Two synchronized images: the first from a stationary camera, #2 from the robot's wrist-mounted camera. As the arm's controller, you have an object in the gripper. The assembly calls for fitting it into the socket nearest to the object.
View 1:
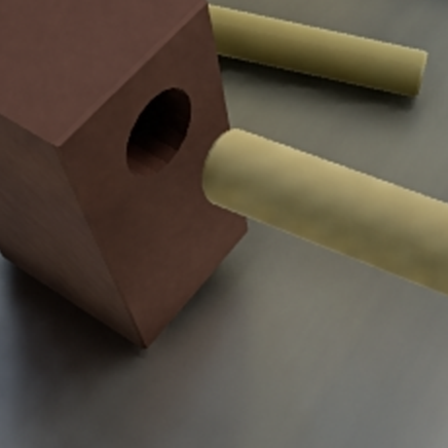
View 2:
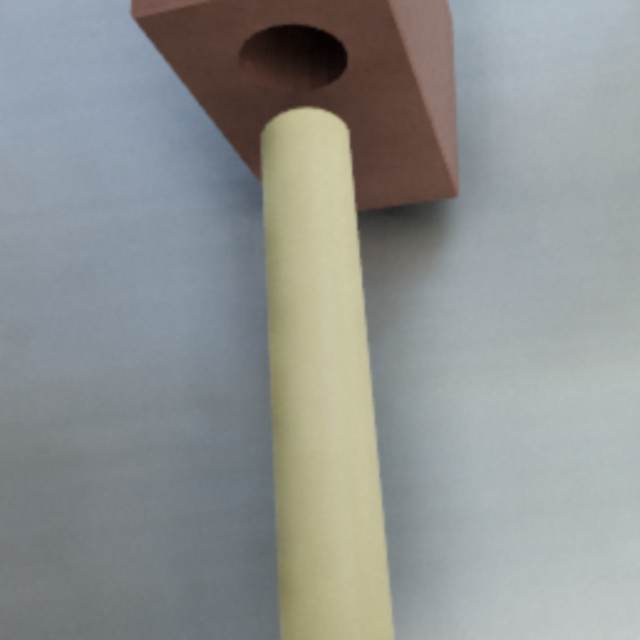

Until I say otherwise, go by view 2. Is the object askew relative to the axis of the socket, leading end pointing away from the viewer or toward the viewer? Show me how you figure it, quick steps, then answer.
If it were straight, the object would be seen about 58° from end-on
It's seen about 52° from end-on
Its tail end leans 58 - 52 = 6° toward the viewer, so its leading end points away from the viewer
=> away
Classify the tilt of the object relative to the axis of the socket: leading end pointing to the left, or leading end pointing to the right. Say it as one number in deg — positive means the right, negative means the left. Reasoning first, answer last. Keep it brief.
Leading end at (304,133)
30 mm back along its center line: (321,402)
If it were straight, that would be at (298,414)
The difference has a component of 21.7 px to the right
At about 10.86 px/mm, that's 21.7 / 10.86 = 2.0 mm
Its tail end leans asin(2.0 / 30) = 4° that way, so its leading end points to the left
=> -4
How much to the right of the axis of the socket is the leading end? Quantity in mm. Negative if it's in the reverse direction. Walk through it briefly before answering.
Leading end at (304,133), socket at (293,60)
Gap along the axis ≈ 8.4 mm
Pushed straight in, it lands at (305,64)
Its miss has a component of 12.5 px to the right
Scale that way ≈ 9.39 px/mm
Offset = 12.5 / 9.39 = 1.3 mm
=> 1.3
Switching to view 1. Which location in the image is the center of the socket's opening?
(159,133)
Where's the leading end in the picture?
(221,164)
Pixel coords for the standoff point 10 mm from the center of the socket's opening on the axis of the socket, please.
(226,170)
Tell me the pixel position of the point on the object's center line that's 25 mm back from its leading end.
(415,237)
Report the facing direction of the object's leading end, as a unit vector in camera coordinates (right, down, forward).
[-0.87, -0.35, 0.34]
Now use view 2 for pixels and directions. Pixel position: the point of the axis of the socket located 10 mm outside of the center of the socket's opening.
(291,143)
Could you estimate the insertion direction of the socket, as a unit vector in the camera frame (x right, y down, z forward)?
[0.03, -0.95, 0.30]
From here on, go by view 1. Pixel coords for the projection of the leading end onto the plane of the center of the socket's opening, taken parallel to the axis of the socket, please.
(166,134)
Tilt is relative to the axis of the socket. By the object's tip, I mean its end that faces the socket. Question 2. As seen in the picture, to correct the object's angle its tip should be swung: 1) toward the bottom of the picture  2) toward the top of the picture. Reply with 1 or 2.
2
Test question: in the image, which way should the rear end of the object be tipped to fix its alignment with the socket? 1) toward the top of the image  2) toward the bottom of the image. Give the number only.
2
